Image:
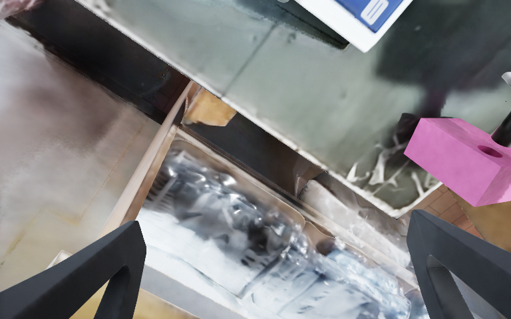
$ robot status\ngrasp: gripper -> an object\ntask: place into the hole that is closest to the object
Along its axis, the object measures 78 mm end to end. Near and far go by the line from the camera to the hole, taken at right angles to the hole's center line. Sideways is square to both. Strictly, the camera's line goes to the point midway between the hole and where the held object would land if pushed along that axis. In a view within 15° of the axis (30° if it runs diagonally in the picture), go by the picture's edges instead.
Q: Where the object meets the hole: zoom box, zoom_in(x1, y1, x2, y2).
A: zoom_in(411, 110, 511, 210)
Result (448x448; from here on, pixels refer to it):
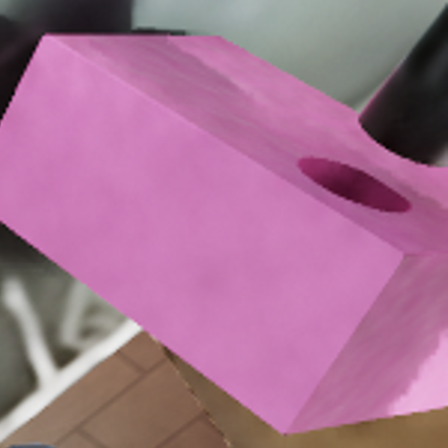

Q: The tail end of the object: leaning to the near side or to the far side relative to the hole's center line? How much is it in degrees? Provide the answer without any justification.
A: 10 degrees to the near side
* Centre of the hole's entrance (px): (353, 184)
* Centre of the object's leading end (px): (407, 138)
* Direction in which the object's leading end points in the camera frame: [-0.16, 0.72, 0.68]
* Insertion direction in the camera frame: [-0.20, 0.84, 0.51]
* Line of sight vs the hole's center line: 73 degrees
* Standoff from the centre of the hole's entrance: 11 mm
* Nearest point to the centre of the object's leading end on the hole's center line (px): (387, 131)
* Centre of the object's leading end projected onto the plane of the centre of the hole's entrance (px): (372, 191)
